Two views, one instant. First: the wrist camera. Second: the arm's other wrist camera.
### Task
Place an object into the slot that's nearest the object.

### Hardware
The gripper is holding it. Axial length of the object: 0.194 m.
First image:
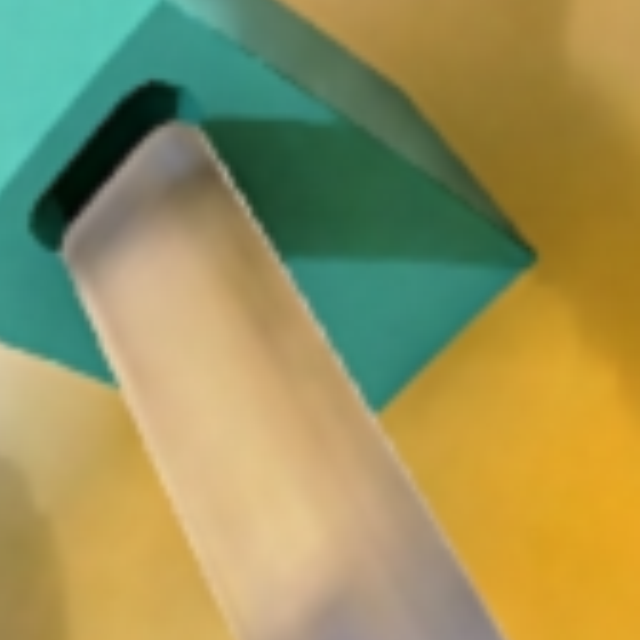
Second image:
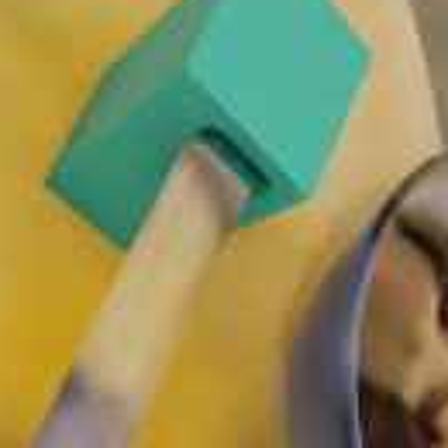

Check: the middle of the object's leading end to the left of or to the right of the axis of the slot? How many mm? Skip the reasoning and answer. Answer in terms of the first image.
Right, 0.3 mm

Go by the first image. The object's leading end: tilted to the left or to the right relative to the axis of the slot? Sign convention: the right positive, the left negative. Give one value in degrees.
0

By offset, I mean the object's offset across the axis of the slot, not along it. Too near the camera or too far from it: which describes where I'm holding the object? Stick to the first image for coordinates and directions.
Too far from it.

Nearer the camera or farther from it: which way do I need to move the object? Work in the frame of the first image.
Nearer the camera.

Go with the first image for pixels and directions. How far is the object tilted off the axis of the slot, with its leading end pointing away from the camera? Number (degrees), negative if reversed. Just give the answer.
0
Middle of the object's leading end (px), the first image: (133, 197)
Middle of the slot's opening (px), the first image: (114, 169)
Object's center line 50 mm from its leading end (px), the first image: (324, 562)
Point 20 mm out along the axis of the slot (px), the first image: (176, 285)
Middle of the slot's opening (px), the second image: (230, 163)
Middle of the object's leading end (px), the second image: (216, 172)
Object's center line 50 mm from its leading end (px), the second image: (117, 371)
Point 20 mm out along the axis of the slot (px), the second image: (194, 240)
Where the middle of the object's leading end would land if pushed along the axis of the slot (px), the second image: (219, 165)
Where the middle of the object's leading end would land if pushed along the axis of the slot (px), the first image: (127, 187)
